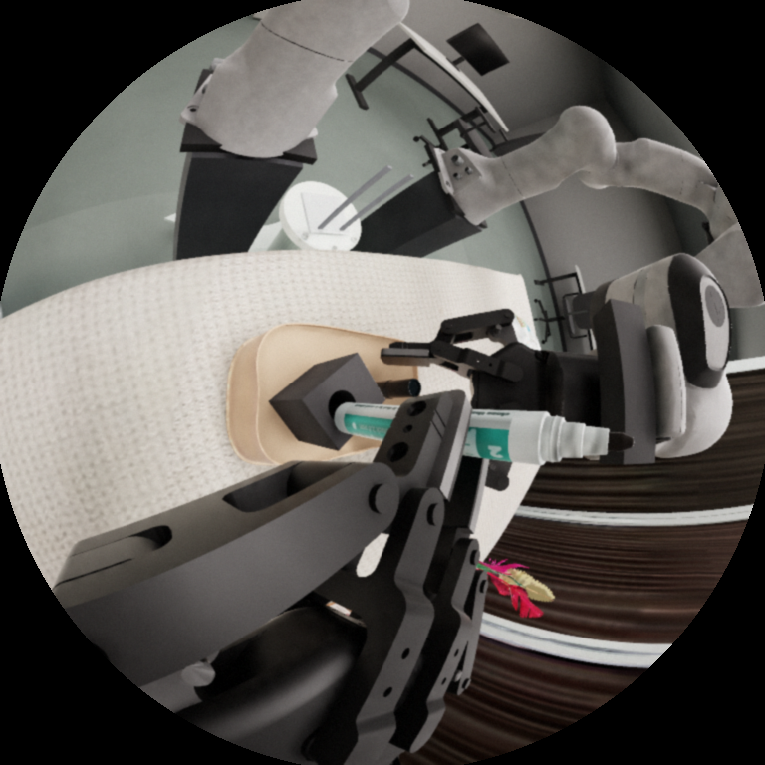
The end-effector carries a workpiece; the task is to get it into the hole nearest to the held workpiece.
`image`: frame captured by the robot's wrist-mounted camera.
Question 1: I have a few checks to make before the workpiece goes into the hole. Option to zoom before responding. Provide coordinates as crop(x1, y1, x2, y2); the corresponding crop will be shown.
crop(300, 360, 400, 460)
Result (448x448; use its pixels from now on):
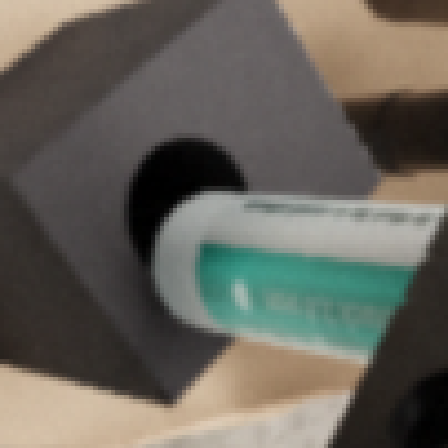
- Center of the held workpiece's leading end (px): (209, 260)
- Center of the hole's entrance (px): (190, 211)
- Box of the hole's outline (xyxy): [126, 137, 250, 286]
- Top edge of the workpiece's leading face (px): (212, 191)
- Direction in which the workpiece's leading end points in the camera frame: [-0.66, 0.03, 0.75]
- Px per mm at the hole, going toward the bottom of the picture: 8.3
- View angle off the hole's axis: 33°
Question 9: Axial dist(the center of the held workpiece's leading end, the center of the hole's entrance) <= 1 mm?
Yes
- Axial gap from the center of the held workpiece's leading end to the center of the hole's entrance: 0.8 mm
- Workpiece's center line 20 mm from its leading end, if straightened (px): (313, 264)
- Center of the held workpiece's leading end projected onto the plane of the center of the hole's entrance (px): (206, 259)
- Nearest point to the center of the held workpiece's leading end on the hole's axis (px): (194, 211)
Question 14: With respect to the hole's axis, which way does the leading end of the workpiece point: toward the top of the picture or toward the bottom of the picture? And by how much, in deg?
3° up
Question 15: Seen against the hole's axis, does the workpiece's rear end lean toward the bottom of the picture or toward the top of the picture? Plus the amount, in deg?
3° down
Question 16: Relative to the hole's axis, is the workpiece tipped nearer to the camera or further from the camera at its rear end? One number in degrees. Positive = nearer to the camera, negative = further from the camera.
1
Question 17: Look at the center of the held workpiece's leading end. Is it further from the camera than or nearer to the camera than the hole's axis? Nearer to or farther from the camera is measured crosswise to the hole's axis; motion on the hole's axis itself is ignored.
Further
